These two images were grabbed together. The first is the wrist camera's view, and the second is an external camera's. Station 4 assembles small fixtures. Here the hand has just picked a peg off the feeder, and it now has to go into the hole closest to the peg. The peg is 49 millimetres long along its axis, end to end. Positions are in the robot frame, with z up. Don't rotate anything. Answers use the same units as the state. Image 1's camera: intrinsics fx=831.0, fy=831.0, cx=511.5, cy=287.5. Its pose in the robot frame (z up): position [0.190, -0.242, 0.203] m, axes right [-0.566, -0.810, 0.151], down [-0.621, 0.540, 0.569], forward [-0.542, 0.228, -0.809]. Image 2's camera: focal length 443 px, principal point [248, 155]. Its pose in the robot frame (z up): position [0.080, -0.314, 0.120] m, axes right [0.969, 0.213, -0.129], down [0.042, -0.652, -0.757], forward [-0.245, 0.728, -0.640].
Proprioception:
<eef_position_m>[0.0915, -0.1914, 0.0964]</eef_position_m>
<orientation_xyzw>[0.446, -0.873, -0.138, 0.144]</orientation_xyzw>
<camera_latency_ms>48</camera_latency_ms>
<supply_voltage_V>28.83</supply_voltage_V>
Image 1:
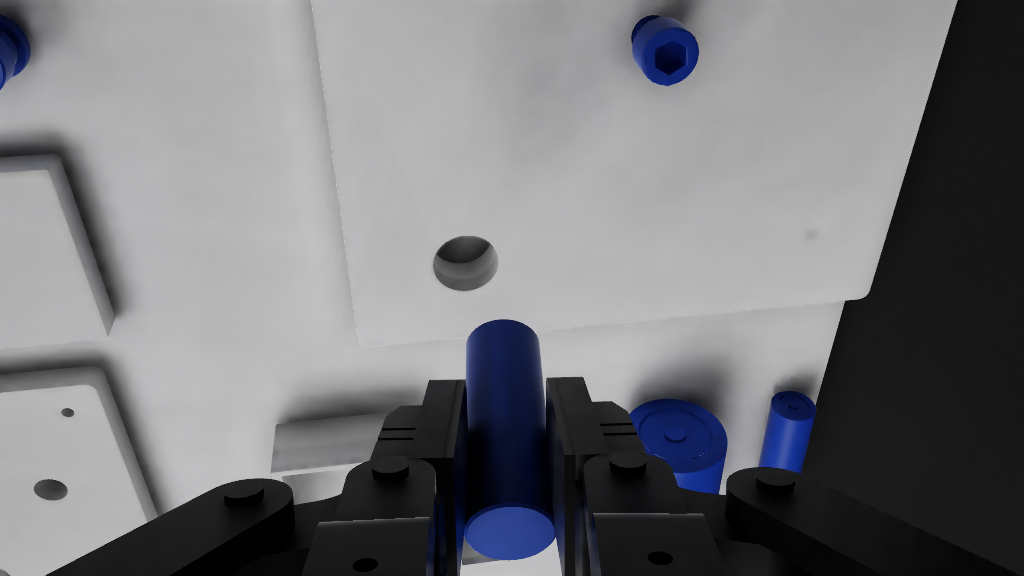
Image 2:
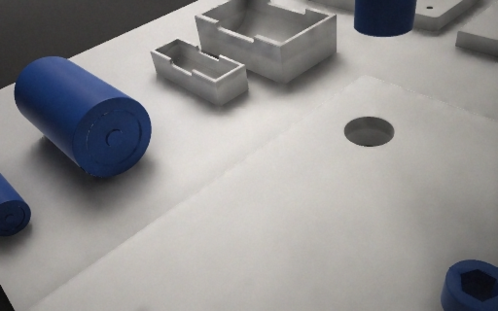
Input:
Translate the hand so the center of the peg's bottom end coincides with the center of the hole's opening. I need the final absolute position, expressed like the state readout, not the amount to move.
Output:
[0.0894, -0.1853, 0.0548]
